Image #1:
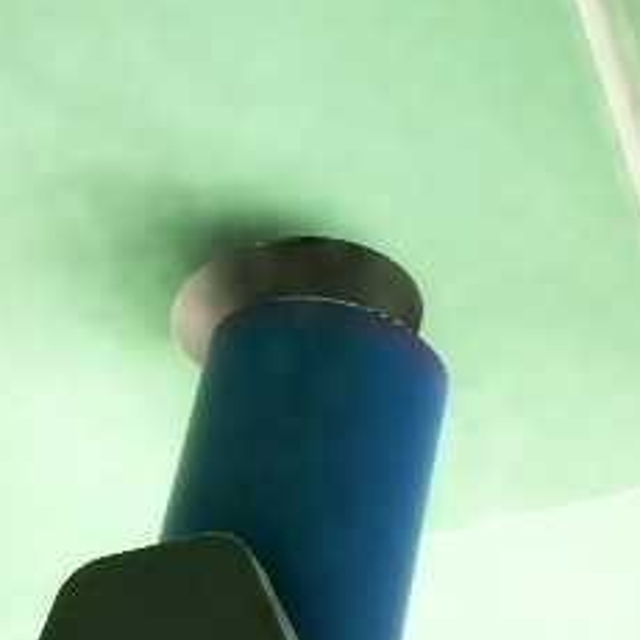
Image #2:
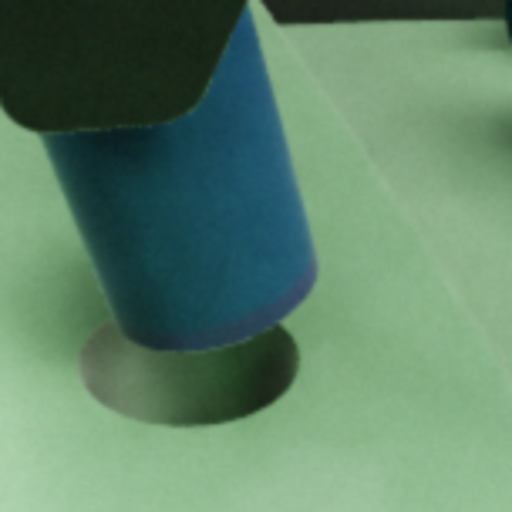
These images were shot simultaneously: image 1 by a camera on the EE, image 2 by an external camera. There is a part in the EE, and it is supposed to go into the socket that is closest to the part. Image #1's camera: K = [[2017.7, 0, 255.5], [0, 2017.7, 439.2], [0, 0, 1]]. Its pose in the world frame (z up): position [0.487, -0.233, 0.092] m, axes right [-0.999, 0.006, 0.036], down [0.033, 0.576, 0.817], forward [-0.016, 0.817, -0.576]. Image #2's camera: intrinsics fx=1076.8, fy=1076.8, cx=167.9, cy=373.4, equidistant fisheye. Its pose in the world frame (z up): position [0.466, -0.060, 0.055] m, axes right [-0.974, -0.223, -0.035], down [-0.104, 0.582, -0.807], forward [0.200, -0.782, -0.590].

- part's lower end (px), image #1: (329, 363)
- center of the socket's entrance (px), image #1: (297, 319)
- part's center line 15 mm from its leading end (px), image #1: (286, 565)
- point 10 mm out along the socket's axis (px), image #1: (304, 440)
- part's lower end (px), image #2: (215, 288)
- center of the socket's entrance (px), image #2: (188, 355)
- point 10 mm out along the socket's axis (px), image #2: (185, 242)
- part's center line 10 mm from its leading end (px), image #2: (179, 175)
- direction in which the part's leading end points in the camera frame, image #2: [0.28, 0.75, 0.60]
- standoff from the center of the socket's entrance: 0.52 cm
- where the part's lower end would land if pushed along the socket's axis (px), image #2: (216, 345)
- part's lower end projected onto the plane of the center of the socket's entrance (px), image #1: (325, 302)
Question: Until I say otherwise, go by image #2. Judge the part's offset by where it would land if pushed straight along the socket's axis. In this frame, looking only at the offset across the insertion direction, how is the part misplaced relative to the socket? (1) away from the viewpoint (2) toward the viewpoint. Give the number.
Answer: 1
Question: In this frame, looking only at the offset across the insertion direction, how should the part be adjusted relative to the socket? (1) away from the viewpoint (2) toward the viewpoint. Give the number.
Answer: 2
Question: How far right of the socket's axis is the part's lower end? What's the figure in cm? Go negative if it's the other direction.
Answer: 0.22
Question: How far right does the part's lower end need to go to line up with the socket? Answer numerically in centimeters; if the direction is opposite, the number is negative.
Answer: -0.22
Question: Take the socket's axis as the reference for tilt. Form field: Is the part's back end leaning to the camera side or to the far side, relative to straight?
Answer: The back end leans 2° to the camera side.
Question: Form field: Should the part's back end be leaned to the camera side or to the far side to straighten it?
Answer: The back end should be leaned 2° to the far side.
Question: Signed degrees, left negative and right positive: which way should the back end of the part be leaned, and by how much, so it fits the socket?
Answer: +14°
